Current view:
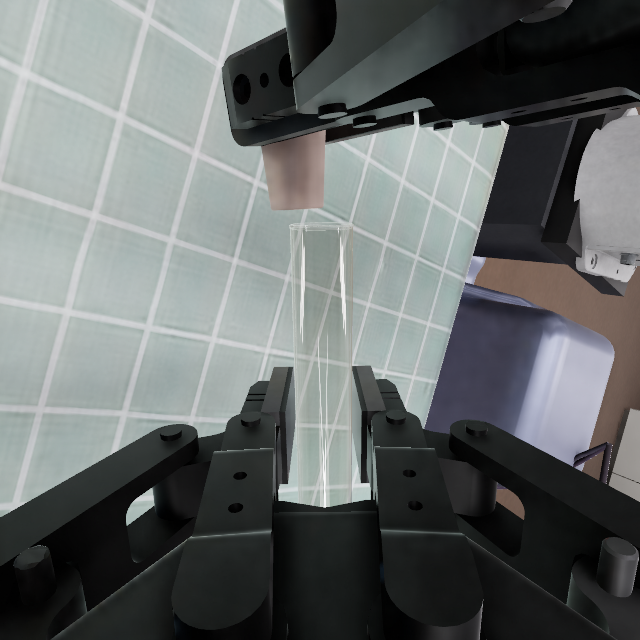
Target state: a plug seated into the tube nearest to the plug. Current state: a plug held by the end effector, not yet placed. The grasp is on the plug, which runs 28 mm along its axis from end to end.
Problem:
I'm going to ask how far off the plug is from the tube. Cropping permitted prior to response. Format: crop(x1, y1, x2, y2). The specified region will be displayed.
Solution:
crop(200, 80, 400, 280)
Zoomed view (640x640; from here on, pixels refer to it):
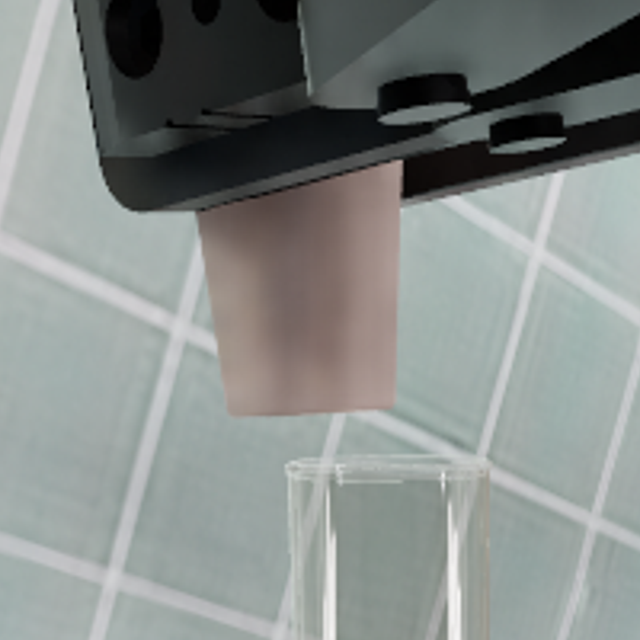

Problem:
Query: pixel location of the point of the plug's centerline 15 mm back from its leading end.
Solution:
[300, 241]

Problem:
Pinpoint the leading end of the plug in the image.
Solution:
[311, 414]

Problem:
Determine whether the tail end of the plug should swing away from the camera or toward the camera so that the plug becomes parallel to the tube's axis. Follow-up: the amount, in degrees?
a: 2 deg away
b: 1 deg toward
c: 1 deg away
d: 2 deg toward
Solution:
d

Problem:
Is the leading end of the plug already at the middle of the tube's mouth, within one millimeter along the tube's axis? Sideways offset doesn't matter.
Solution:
No

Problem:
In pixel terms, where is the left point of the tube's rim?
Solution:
[298, 462]

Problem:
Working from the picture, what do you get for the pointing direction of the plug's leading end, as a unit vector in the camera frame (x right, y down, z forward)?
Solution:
[0.06, 0.97, 0.23]

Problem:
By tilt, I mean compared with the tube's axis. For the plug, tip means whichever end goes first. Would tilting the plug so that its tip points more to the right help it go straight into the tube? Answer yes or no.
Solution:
no

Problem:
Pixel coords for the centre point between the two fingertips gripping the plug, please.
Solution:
[282, 73]

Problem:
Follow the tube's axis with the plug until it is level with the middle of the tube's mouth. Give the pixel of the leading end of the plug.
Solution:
[313, 464]

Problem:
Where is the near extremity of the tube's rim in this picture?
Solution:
[391, 466]

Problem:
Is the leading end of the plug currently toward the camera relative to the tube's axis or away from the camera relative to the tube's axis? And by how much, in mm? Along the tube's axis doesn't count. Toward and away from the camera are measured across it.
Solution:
Hard to tell from this view: somewhere between 12.0 mm toward and 9.0 mm away. I'd look again from closer, or from another side.

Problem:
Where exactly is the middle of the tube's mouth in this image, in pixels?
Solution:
[388, 461]
